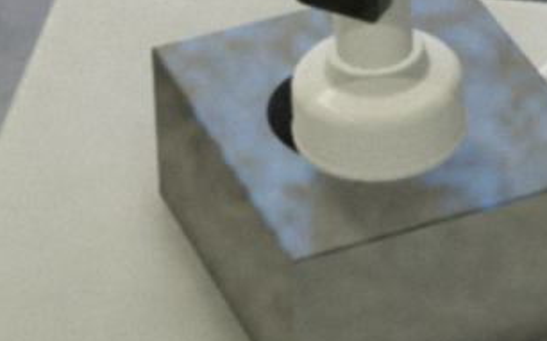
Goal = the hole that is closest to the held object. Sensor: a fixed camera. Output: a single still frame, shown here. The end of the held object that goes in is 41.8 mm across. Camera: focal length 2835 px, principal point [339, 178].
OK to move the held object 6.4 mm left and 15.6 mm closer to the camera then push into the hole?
No. That move goes the wrong way. Tilt the held object's top 4 degrees right, pivoting on its leading end. Move the held object 6.4 mm left and 15.6 mm farther from the camera. Then guide it straight in.
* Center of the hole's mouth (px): [354, 111]
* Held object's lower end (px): [380, 128]
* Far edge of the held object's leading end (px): [380, 76]
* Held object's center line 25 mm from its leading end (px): [373, 41]
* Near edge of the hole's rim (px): [353, 165]
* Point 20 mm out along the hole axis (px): [354, 44]
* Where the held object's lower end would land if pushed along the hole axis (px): [380, 150]
